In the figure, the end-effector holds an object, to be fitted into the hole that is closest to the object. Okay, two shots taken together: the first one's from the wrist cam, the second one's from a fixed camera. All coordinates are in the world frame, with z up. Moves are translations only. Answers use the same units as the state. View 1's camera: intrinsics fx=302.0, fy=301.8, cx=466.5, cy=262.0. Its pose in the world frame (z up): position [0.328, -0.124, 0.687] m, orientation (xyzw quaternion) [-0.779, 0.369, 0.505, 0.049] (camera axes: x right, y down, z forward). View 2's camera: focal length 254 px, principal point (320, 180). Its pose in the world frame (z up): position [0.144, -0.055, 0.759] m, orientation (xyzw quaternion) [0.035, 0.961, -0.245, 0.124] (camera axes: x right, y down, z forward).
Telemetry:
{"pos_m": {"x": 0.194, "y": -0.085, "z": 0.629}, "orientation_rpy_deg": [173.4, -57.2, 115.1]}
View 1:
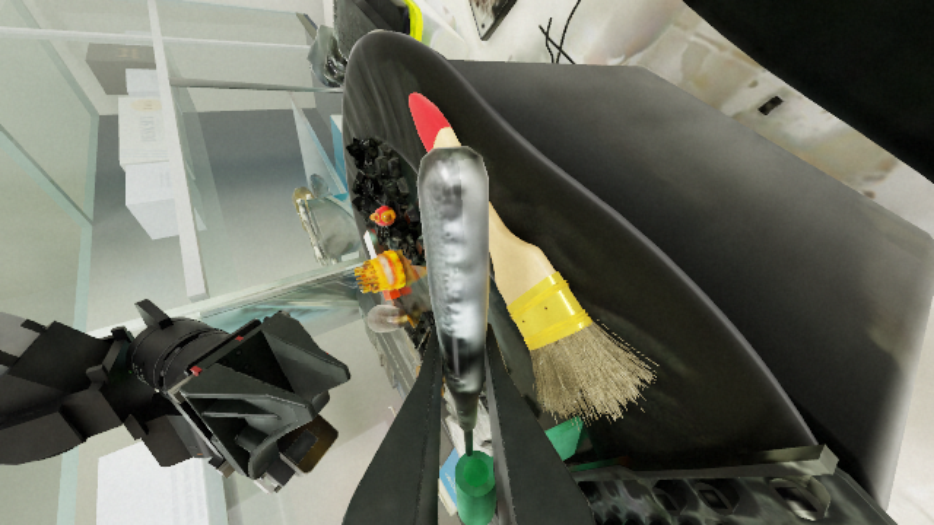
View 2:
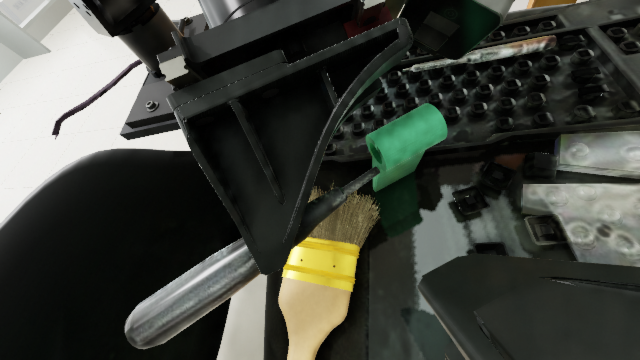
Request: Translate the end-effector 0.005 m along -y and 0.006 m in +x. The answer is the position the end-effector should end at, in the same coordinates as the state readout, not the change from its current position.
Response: {"x": 0.200, "y": -0.090, "z": 0.629}
